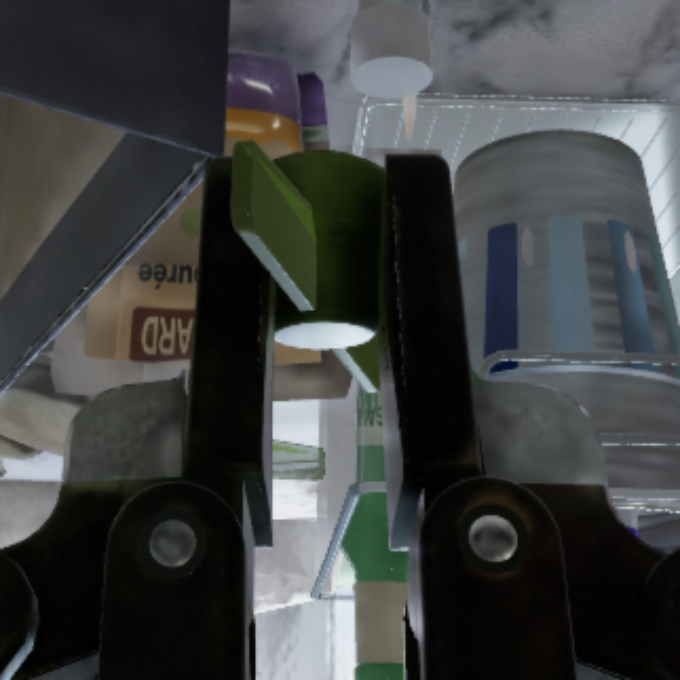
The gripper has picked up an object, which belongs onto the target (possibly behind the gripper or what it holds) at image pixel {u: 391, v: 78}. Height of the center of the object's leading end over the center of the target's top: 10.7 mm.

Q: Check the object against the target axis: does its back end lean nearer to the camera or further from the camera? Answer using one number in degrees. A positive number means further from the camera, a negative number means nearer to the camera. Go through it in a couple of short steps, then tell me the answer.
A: If it were straight, the object would be seen about 64° from end-on
It's seen about 66° from end-on
Its back end leans 66 - 64 = 2° further from the camera, so its leading end points nearer to the camera
Answer: 2

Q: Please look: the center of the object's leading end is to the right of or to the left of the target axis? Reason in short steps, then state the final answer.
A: Leading end at (318, 172), target at (391, 78)
Gap along the axis ≈ 10.7 mm
Pushed straight on, it lands at (319, 94)
Its miss has a component of 72.5 px to the left
Scale that way ≈ 8.25 px/mm
Offset = 72.5 / 8.25 = 8.8 mm
Answer: Left

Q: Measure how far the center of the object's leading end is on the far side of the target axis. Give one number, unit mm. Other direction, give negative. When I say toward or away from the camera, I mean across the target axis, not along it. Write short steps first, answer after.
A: Leading end at (318, 172), target at (391, 78)
Gap along the axis ≈ 10.7 mm
Pushed straight on, it lands at (319, 94)
Its miss has a component of 14.6 px further from the camera
Scale that way ≈ 4.18 px/mm
Offset = 14.6 / 4.18 = 3.5 mm
Answer: 3.5

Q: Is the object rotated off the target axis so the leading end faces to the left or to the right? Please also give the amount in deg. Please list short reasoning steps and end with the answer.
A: Leading end at (318, 172)
20 mm back along its center line: (320, 332)
If it were straight, that would be at (317, 330)
The difference has a component of 2.5 px to the right
At about 8.81 px/mm, that's 2.5 / 8.81 = 0.3 mm
Its back end leans asin(0.3 / 20) = 1° that way, so its leading end points to the left
Answer: Left, 1°

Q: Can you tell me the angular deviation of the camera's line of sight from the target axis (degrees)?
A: 59°

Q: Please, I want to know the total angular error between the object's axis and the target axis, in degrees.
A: 2°
